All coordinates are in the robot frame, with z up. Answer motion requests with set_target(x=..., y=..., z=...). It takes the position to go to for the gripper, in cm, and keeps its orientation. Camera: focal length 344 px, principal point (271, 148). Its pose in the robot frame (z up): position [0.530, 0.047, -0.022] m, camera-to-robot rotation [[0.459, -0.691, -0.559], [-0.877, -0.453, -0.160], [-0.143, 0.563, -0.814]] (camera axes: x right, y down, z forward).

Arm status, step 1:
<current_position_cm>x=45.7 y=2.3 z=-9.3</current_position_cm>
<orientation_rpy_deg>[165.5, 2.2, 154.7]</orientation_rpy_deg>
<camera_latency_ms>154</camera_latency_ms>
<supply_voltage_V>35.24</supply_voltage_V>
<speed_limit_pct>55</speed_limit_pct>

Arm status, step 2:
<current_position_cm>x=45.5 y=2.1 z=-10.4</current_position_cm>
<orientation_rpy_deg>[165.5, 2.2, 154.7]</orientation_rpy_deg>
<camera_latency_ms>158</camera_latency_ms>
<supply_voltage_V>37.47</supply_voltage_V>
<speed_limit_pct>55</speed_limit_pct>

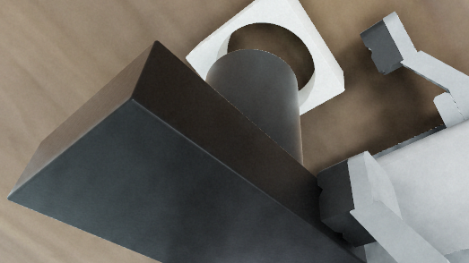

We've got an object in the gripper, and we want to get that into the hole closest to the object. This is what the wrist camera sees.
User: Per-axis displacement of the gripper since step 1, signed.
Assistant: x=-0.2 y=-0.2 z=-1.1
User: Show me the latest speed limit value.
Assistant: 55%
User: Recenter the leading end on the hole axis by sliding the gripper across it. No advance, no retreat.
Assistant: set_target(x=45.9, y=1.9, z=-10.4)
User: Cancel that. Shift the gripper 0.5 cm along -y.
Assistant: set_target(x=45.5, y=1.6, z=-10.4)
